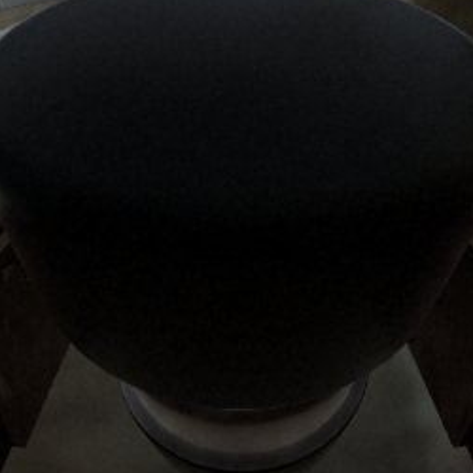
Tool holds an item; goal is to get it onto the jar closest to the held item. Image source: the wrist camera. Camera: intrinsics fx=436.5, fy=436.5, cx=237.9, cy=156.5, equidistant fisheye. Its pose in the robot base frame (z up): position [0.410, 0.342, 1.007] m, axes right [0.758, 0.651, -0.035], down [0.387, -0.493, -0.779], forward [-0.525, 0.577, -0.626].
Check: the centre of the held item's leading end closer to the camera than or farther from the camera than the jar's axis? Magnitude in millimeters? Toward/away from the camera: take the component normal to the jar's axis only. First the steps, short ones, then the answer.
Leading end at (237, 207), jar at (239, 283)
Gap along the axis ≈ 15.6 mm
Pushed straight on, it lands at (241, 281)
Its miss has a component of 2.3 px farther from the camera
Scale that way ≈ 5.57 px/mm
Offset = 2.3 / 5.57 = 0.4 mm
Answer: Farther, 0.4 mm
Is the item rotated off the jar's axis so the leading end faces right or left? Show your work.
Leading end at (237, 207)
20 mm back along its center line: (241, 51)
If it were straight, that would be at (230, 53)
The difference has a component of 11.8 px right
At about 10.77 px/mm, that's 11.8 / 10.77 = 1.1 mm
Its back end leans asin(1.1 / 20) = 3° that way, so its leading end points left
Answer: Left
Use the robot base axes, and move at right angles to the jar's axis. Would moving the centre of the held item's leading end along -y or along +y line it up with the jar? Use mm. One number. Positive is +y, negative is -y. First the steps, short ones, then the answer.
Move right ≈ -0.3 mm, along [0.73, 0.68, 0.00]
Move farther from the camera ≈ -0.4 mm, along [-0.68, 0.73, 0.00]
y: -0.3 × 0.68 + -0.4 × 0.73 = -0.5 mm
Answer: -0.5
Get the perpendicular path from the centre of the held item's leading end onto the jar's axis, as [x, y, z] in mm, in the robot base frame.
[0.0, -0.5, 0.0]
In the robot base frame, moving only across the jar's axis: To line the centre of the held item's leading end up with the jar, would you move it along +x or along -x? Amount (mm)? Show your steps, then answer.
Move right ≈ -0.3 mm, along [0.73, 0.68, 0.00]
Move farther from the camera ≈ -0.4 mm, along [-0.68, 0.73, 0.00]
x: -0.3 × 0.73 + -0.4 × -0.68 = 0.1 mm
Answer: +x, 0.1 mm
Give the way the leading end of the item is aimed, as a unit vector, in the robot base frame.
[-0.03, -0.05, -1.00]
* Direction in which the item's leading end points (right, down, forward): [-0.02, 0.79, 0.61]
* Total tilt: 3 degrees
